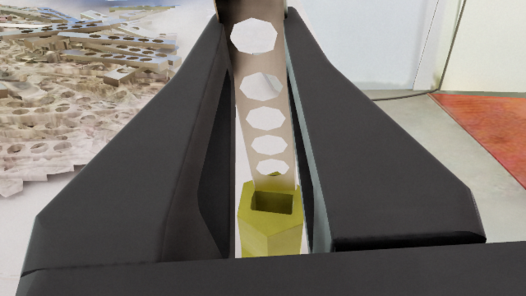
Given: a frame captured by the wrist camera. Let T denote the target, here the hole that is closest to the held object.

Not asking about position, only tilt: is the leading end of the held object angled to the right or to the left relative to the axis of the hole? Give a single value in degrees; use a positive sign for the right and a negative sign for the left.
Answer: 4
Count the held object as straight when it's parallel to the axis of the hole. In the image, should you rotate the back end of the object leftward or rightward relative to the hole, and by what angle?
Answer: Rightward, 4°
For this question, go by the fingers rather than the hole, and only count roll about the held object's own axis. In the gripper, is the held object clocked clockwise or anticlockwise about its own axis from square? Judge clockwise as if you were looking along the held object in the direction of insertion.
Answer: clockwise
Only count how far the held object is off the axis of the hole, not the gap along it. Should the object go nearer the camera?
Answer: Yes
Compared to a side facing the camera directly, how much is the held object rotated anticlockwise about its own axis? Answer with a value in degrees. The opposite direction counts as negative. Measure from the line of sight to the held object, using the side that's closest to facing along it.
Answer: -7
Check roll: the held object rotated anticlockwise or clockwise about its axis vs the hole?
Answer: anticlockwise
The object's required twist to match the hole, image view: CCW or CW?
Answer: CW
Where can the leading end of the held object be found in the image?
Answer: [275, 183]
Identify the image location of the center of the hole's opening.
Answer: [272, 202]
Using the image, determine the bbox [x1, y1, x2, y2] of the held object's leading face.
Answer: [254, 174, 296, 192]
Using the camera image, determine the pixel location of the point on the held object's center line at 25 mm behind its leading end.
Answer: [271, 148]
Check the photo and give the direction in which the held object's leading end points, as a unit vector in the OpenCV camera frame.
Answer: [0.09, 0.57, 0.82]
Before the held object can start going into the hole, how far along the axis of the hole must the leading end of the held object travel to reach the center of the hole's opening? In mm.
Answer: 9.7 mm
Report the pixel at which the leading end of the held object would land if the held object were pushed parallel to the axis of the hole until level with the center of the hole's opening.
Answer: [275, 195]
